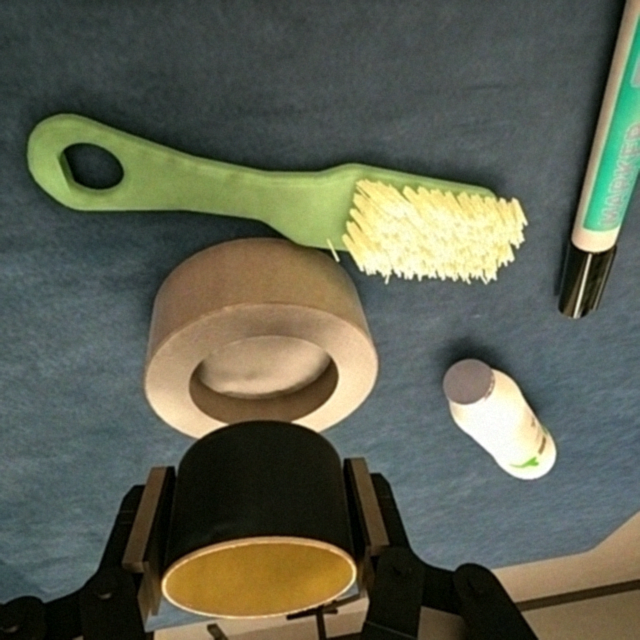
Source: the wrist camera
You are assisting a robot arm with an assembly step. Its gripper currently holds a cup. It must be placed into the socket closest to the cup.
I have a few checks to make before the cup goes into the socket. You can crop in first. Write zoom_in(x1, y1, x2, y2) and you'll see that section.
zoom_in(50, 270, 420, 640)
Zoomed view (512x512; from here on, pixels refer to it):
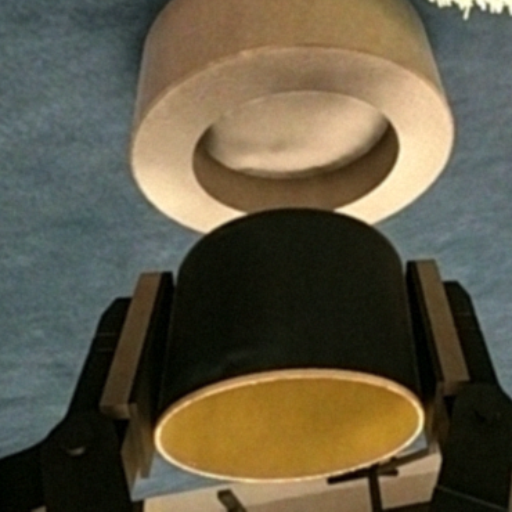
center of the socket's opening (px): (298, 161)
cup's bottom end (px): (292, 264)
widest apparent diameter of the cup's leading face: 204 px
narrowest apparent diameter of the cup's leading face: 113 px
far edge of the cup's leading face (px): (296, 315)
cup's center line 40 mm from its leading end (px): (292, 429)
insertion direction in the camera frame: [-0.15, -0.71, 0.69]
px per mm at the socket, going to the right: 3.5
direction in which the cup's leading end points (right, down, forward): [-0.10, -0.65, 0.75]
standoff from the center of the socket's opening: 29.9 mm
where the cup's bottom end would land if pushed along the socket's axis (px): (285, 171)
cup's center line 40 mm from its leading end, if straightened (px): (304, 432)
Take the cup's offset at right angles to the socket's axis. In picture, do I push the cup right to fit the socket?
Yes
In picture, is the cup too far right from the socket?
No
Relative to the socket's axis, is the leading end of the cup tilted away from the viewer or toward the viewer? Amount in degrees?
away, 4°
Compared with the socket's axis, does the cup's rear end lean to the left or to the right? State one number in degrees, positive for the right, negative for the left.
-3
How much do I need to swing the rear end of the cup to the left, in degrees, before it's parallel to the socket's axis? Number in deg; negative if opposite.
-3
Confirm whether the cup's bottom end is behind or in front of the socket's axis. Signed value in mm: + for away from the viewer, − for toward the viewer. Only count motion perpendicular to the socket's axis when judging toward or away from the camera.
4.2
